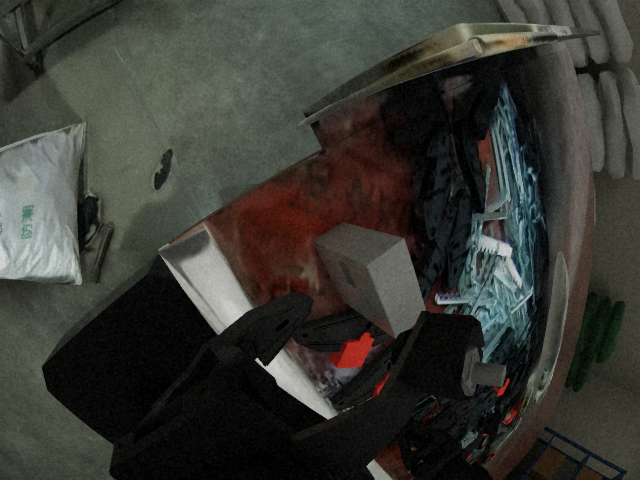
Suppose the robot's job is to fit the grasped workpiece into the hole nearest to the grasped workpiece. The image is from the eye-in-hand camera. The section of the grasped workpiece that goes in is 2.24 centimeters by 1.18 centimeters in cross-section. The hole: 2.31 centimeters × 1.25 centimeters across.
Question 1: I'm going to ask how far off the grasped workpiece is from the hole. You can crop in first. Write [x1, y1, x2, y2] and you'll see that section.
[200, 200, 400, 400]
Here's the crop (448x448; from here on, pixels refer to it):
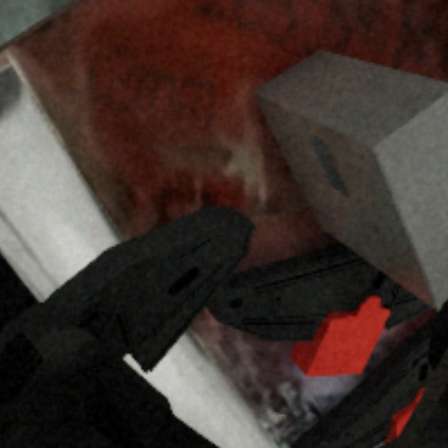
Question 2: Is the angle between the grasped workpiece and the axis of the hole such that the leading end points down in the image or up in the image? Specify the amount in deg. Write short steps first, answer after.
Leading end at [244, 215]
50 mm back along its center line: [124, 318]
If it were straight, that would be at [112, 301]
The difference has a component of 20.0 px down in the image
At about 3.26 px/mm, that's 20.0 / 3.26 = 6.1 mm
Its rear end leans asin(6.1 / 50) = 7° that way, so its leading end points up in the image
Final answer: up, 7 degrees
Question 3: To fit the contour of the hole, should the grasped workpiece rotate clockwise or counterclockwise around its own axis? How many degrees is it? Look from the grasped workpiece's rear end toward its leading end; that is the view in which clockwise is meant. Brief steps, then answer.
Across its leading end, its midline runs from [232, 207] to [256, 224]
Matched to the hole, that would run from [234, 211] to [254, 220]
So it's rolled about 19° clockwise
Final answer: counterclockwise, 19 degrees
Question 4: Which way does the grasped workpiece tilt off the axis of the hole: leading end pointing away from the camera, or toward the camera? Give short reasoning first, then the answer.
If it were straight, the grasped workpiece would be seen about 82° from end-on
It's seen about 74° from end-on
Its rear end leans 82 - 74 = 8° toward the camera, so its leading end points away from the camera
Final answer: away
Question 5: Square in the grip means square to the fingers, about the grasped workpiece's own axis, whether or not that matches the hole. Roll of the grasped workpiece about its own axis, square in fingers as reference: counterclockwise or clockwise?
clockwise
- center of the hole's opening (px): [328, 164]
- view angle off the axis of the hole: 73 degrees
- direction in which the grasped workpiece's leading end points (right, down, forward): [0.71, -0.57, 0.42]
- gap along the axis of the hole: 31.5 mm
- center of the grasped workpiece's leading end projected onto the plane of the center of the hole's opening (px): [322, 162]
